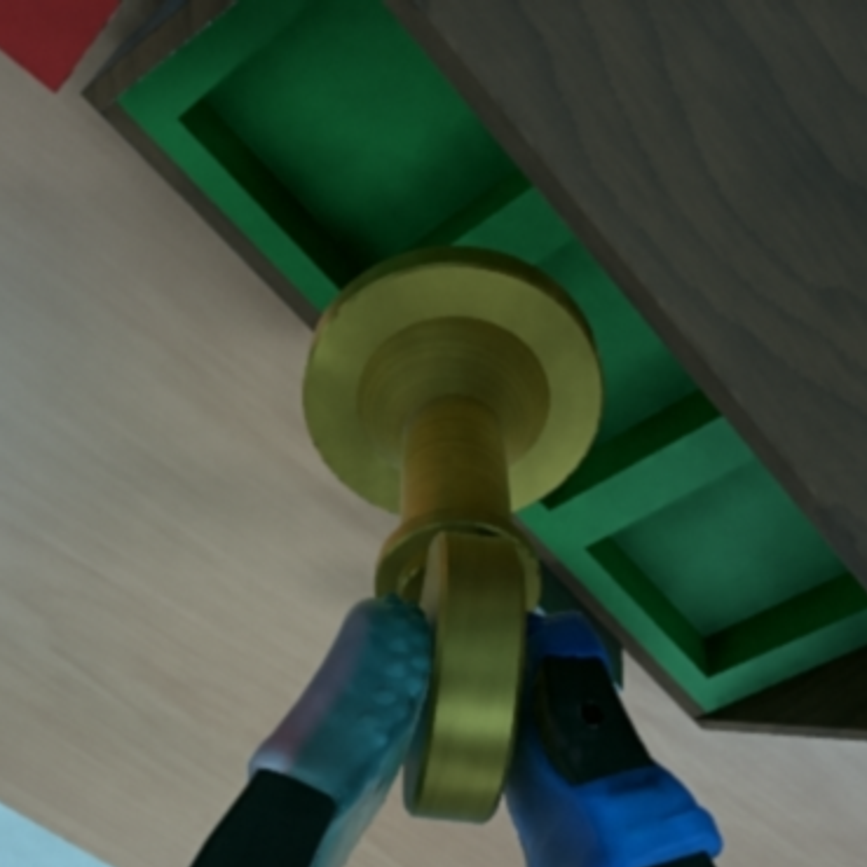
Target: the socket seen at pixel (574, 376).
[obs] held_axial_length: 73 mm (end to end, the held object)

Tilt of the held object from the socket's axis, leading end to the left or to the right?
Left

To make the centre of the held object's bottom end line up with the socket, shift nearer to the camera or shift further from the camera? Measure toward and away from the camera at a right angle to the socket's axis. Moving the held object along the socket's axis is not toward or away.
Further

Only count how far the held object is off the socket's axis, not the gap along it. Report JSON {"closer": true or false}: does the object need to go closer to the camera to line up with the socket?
{"closer": false}

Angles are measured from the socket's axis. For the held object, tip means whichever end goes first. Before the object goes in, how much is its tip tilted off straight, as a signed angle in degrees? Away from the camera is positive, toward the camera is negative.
+4°

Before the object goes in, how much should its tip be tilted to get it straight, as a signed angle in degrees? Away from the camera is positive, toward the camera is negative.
-4°

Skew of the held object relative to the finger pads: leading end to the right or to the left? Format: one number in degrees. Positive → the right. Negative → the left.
0
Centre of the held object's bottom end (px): (452, 381)
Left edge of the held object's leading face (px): (305, 376)
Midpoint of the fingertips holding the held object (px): (463, 612)
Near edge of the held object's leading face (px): (458, 243)
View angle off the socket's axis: 33°
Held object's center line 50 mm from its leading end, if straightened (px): (409, 641)
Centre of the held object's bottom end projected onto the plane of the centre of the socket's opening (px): (476, 235)
